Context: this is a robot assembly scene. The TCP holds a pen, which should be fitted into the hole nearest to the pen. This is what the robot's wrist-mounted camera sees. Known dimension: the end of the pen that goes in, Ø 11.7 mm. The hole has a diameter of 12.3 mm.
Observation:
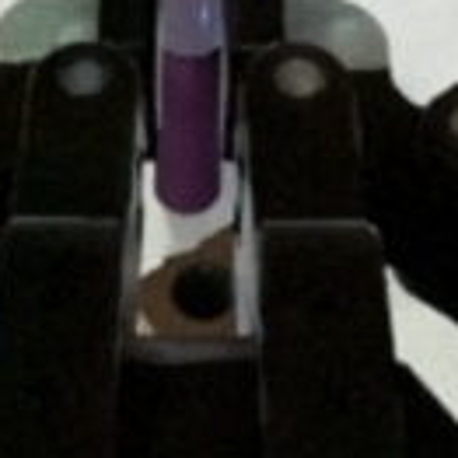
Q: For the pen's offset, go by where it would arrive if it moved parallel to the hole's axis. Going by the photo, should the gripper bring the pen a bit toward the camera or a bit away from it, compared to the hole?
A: A bit away from the camera, 2.5 mm.
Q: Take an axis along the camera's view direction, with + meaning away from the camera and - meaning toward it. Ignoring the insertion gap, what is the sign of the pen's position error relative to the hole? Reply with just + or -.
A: -
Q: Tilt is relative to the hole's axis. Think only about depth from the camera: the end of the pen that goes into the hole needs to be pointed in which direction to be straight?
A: Away from the camera
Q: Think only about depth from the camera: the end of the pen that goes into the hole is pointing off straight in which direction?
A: Toward the camera
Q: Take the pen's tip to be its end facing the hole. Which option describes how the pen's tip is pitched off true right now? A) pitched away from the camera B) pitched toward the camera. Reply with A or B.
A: B
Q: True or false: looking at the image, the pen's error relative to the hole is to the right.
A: False
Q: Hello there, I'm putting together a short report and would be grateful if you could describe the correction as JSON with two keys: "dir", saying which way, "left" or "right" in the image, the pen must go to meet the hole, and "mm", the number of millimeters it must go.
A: {"dir": "right", "mm": 1.1}
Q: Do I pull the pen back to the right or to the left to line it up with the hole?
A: right
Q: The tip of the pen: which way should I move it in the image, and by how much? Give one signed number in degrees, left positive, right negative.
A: -8°
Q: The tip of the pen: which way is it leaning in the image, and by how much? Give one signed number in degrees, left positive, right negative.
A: 8°
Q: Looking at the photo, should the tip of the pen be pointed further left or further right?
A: It should be pointed further right.
